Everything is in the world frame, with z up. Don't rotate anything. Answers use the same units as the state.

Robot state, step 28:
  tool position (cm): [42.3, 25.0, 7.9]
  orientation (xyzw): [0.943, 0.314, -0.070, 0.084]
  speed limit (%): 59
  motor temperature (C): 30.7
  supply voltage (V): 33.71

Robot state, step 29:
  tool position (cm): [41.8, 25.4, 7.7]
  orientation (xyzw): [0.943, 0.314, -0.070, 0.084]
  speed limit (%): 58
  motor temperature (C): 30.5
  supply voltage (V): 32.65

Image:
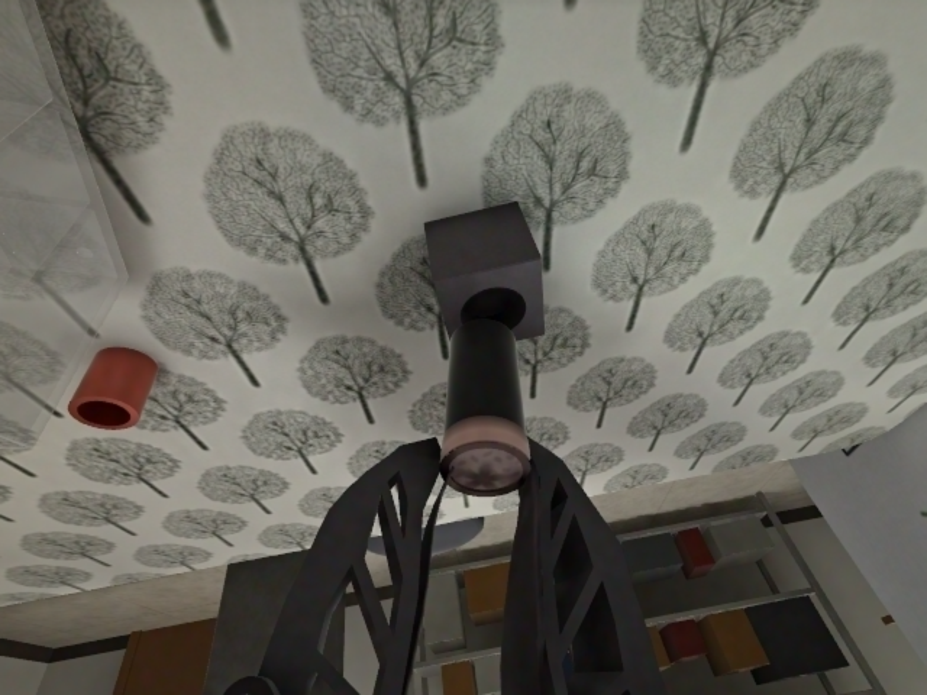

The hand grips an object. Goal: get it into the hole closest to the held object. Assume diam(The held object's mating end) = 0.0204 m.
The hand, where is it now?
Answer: [41.8, 25.4, 7.7]

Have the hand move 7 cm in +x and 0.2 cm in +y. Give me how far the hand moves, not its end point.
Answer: [7.0, 0.2, 0.0]

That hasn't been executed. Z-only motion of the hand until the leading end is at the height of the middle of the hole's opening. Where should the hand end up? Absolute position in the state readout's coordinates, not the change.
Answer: [41.8, 25.4, 6.3]
